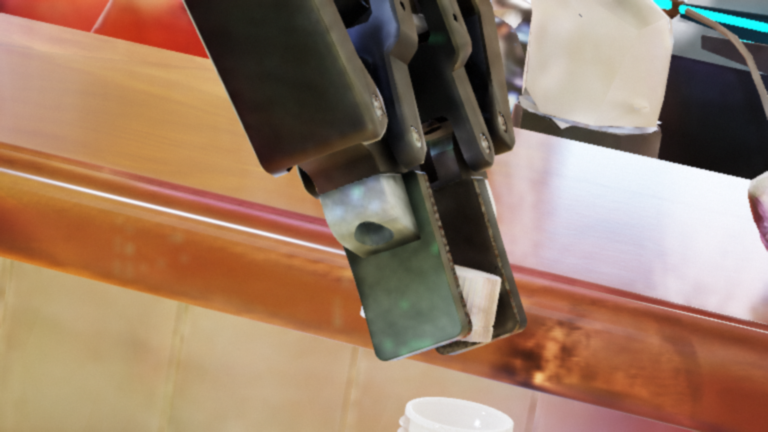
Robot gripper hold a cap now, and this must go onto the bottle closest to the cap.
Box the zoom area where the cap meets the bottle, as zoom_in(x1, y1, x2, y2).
zoom_in(290, 82, 640, 432)
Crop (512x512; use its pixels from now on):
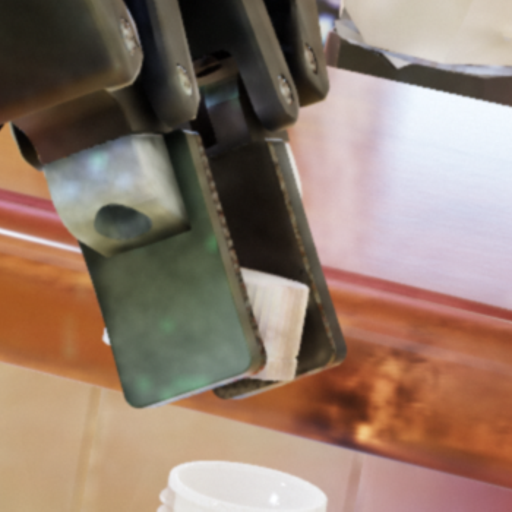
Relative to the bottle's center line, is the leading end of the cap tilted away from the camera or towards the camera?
Towards
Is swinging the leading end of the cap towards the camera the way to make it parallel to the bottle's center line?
No
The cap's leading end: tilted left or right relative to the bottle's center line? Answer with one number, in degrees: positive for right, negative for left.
-1
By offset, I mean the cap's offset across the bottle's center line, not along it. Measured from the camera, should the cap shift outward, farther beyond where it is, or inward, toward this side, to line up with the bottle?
Inward
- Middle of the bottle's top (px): (249, 486)
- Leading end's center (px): (198, 360)
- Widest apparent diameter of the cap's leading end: 195 px
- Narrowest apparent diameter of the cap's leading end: 19 px
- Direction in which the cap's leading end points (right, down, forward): [-0.20, 0.98, 0.06]
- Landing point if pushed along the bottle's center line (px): (178, 470)
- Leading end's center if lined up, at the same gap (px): (269, 375)
